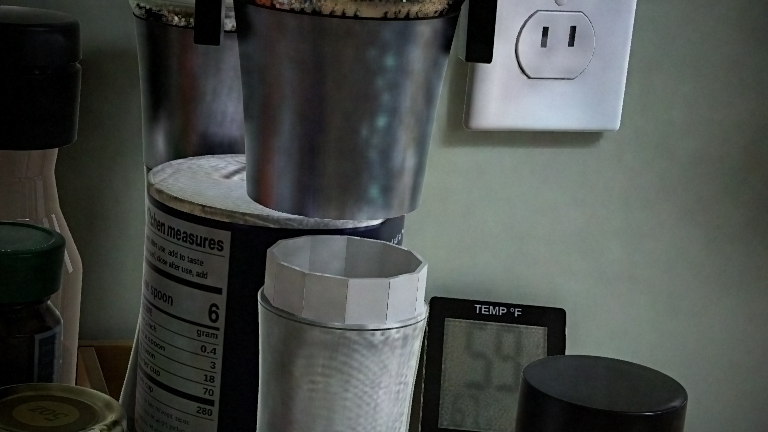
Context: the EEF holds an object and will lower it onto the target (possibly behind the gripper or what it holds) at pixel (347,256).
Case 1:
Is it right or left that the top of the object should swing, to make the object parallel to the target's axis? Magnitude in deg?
Right, 1°

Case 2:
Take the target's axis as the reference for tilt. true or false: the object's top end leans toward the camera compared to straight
true

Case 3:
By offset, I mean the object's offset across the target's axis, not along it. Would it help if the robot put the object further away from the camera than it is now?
No

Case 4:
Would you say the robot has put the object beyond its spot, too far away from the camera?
Yes
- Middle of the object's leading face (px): (333, 196)
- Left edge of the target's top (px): (267, 249)
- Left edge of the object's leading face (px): (246, 190)
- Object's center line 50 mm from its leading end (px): (345, 15)
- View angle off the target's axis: 74°
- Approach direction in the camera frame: [-0.09, 0.97, 0.24]
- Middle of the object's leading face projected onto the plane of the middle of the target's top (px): (329, 249)
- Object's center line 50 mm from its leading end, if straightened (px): (349, 15)
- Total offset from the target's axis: 7.6 mm
